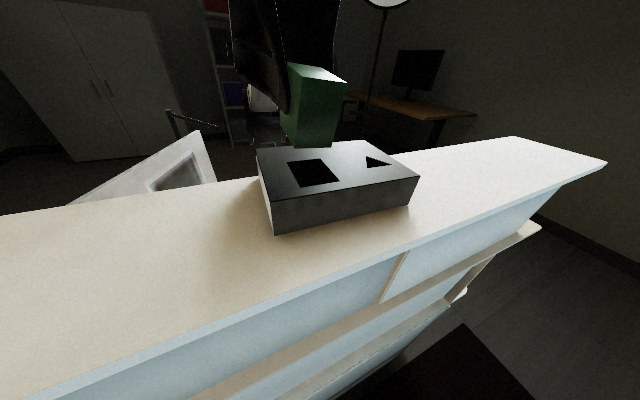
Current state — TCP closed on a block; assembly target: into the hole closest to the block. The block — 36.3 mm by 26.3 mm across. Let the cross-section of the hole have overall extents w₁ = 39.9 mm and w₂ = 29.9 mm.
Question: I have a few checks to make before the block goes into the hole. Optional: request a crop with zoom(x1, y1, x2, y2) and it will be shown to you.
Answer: zoom(220, 20, 410, 210)
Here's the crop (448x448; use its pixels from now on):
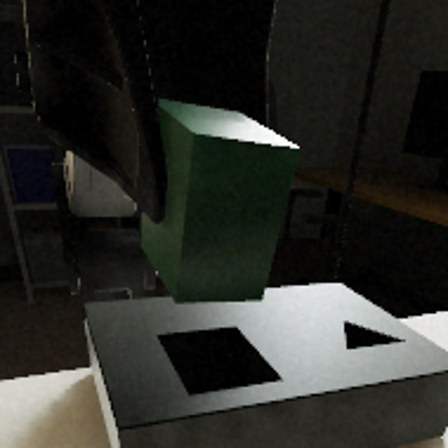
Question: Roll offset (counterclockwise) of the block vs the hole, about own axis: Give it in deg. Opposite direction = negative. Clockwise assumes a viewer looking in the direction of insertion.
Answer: +2.7
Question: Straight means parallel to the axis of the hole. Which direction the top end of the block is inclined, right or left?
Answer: It is inclined to the right.
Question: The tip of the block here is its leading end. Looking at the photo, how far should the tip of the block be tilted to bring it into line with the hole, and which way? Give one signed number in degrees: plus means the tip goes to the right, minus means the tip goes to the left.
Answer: 7.2°
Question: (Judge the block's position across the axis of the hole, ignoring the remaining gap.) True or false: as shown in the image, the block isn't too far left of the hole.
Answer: False
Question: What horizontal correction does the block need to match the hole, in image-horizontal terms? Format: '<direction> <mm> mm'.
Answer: right 5.9 mm
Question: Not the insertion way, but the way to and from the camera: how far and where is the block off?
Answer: 7.0 mm too far from the camera
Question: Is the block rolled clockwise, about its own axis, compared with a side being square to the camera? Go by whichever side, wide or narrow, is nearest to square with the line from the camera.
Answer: No
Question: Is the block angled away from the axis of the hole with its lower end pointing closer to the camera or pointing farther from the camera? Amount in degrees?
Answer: Farther, 5.9 degrees
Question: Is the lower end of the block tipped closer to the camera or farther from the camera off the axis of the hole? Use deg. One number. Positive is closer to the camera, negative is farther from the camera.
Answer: -5.9
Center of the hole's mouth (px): [215, 356]
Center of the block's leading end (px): [198, 272]
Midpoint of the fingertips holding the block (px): [216, 204]
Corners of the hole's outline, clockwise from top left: [156, 334], [236, 326], [284, 380], [189, 395]
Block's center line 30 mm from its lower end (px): [214, 161]
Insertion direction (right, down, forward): [-0.06, 0.80, 0.60]
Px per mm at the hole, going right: 3.1
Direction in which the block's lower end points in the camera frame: [-0.19, 0.72, 0.67]
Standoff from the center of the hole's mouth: 0.0246 m
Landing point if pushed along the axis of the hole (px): [198, 345]
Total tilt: 9.3 degrees
